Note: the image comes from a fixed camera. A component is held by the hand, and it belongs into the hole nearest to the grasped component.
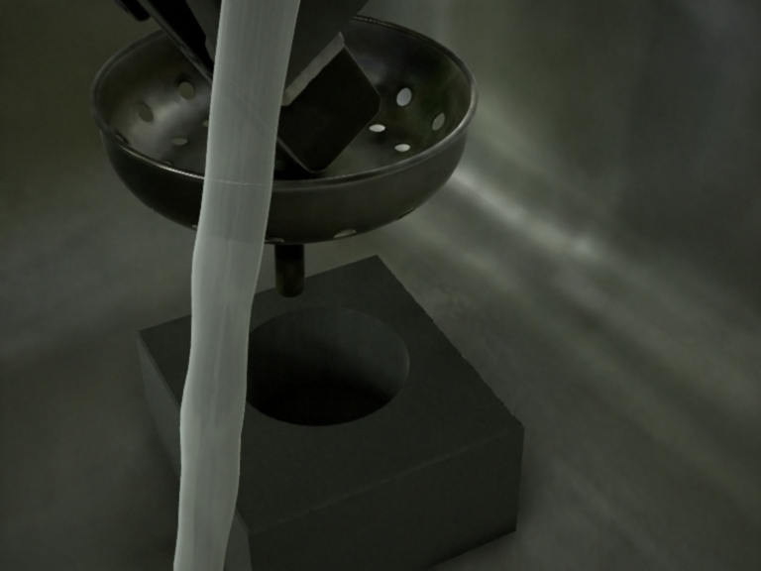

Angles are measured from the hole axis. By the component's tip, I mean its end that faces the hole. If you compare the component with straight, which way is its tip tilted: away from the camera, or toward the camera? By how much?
Toward the camera, 3 degrees

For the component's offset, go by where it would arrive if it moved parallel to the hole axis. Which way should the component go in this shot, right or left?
It should go right.

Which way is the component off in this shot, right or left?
It's off to the left.

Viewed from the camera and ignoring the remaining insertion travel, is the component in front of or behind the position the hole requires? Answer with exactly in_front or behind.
behind

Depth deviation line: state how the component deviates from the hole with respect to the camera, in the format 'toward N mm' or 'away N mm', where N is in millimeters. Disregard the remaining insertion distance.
away 4.8 mm

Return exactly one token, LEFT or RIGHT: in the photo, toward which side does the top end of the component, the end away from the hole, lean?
RIGHT

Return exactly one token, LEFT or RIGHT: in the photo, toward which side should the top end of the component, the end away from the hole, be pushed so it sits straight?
LEFT
